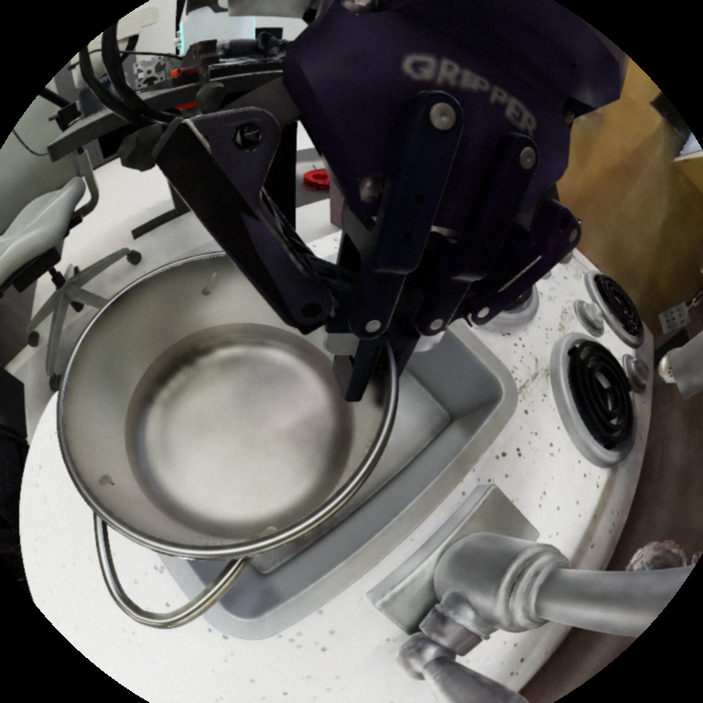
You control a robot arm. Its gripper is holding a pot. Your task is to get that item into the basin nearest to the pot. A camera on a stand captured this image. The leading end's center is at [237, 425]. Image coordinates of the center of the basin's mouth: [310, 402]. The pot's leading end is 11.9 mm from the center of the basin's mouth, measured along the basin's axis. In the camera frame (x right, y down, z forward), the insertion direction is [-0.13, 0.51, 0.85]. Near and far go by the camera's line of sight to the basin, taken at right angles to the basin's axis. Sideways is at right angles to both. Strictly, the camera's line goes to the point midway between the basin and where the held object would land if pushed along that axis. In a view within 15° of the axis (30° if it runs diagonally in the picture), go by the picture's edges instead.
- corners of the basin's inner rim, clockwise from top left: [110, 397], [364, 252], [510, 389], [238, 628]
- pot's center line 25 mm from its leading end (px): [227, 401]
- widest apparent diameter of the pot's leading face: 189 px
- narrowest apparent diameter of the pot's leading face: 177 px
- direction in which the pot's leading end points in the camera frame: [-0.16, 0.64, 0.75]
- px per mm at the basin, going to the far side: 1.7
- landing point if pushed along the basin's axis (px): [243, 431]
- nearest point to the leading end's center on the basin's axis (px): [310, 394]
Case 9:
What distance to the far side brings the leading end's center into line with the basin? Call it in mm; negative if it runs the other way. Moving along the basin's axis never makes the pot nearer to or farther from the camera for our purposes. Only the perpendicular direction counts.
2
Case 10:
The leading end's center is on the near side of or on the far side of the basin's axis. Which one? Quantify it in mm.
2 mm to the near side
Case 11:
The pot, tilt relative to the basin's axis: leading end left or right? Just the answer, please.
left
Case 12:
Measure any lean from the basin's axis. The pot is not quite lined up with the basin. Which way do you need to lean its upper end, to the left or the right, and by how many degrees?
To the left, 6°
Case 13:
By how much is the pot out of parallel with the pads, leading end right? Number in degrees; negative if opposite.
4
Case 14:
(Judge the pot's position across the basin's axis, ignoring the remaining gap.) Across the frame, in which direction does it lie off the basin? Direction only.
left
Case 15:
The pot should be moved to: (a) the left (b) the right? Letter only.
b
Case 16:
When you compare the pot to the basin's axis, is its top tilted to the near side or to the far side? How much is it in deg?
8 degrees to the far side
